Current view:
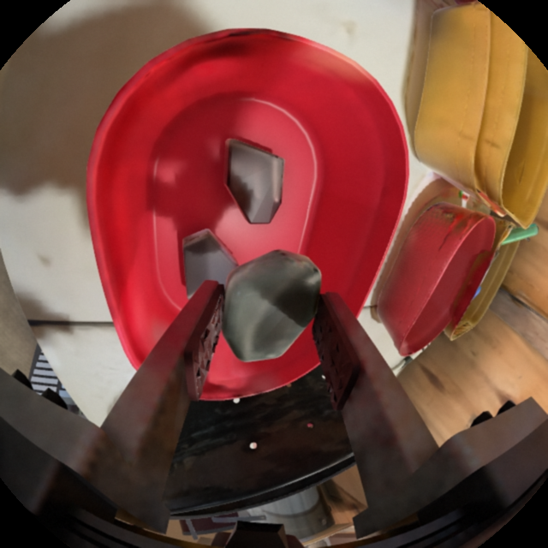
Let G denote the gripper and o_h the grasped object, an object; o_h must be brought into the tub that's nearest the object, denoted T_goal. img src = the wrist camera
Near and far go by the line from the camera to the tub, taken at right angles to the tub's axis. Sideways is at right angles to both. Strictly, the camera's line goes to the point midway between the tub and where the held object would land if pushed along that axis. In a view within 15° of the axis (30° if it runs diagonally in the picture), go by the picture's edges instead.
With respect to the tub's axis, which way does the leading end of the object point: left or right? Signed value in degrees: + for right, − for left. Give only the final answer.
4
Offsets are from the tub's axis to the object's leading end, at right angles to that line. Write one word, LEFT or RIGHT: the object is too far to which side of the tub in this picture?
LEFT
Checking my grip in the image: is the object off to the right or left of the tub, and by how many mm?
Left, 3 mm
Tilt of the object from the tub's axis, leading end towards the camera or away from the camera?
Away
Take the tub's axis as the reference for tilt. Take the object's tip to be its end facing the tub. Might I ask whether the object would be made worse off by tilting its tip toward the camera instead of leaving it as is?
No
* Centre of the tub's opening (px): [266, 285]
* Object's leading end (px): [264, 297]
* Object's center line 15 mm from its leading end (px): [273, 320]
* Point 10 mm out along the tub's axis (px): [275, 299]
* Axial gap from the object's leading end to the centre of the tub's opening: 0.007 m
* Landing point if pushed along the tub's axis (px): [259, 287]
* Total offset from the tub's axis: 0.003 m
